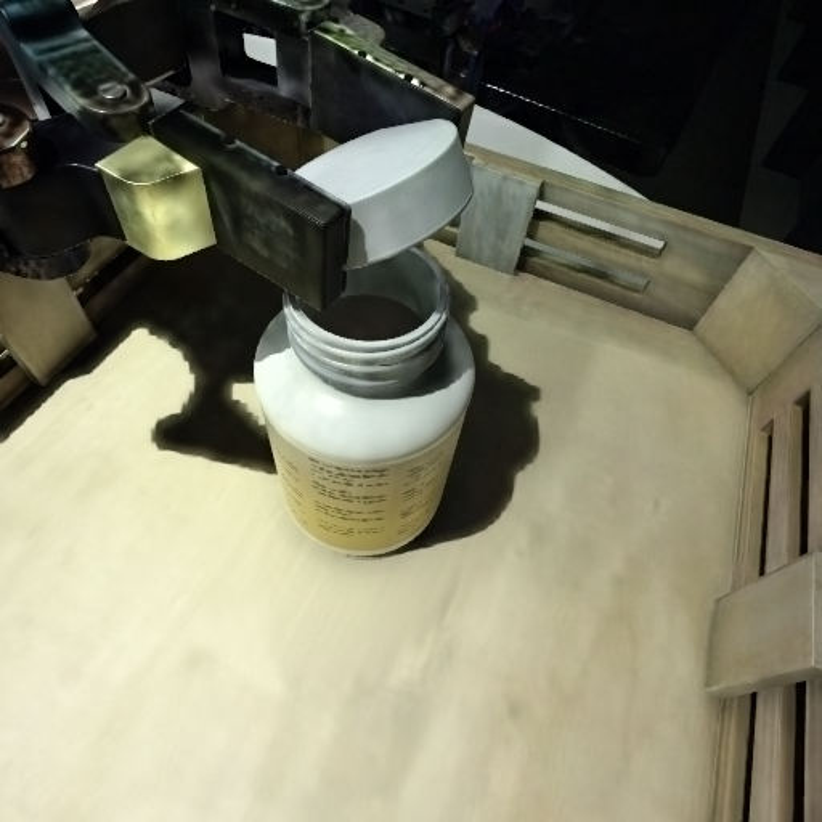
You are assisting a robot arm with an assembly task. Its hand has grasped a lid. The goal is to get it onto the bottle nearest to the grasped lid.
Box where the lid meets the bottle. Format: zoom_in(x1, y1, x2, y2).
zoom_in(260, 30, 630, 400)
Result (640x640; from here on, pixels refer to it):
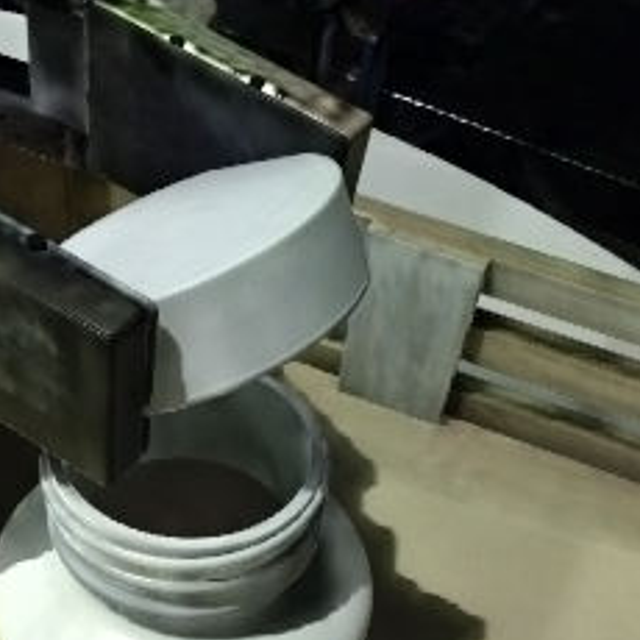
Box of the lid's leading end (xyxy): [57, 247, 371, 419]
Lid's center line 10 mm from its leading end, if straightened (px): (212, 250)
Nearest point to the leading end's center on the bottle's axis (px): (191, 372)
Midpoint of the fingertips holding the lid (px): (258, 302)
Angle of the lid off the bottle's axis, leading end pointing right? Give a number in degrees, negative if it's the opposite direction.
23
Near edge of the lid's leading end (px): (188, 407)
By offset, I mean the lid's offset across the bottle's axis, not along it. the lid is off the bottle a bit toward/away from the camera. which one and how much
away, 8 mm
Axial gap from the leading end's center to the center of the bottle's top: 0.011 m
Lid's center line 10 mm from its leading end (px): (177, 244)
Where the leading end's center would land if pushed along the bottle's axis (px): (206, 399)
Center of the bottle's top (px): (189, 444)
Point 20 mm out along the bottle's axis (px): (193, 305)
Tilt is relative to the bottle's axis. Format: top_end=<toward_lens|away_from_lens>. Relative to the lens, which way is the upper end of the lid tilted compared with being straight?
top_end=away_from_lens
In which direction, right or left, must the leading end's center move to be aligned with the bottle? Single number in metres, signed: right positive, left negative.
-0.002
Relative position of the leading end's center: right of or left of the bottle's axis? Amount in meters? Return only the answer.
0.002 m right
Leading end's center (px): (209, 326)
